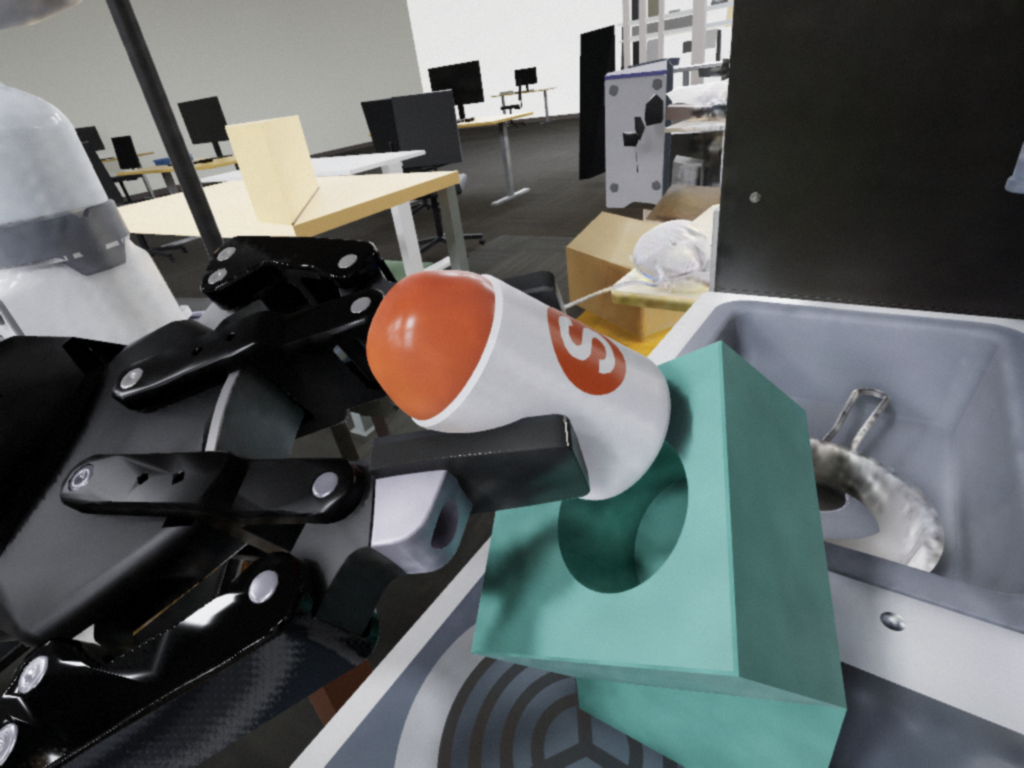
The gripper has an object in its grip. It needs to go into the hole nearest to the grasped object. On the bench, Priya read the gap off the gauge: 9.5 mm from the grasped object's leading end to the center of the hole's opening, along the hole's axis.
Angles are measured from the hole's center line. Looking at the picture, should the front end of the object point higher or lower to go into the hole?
lower
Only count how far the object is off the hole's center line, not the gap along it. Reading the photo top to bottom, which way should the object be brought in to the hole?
Toward the bottom
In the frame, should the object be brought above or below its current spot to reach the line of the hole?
Below
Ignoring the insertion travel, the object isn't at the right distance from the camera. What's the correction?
Bring it closer to the camera.
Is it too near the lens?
No
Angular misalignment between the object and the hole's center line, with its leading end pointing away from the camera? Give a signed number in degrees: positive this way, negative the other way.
+1
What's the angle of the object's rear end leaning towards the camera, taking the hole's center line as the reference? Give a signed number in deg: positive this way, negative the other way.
+1
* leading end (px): (610, 426)
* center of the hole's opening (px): (616, 506)
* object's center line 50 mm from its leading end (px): (428, 337)
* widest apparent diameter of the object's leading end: 153 px
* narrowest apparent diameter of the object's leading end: 105 px
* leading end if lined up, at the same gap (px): (588, 493)
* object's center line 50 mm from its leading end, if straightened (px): (434, 322)
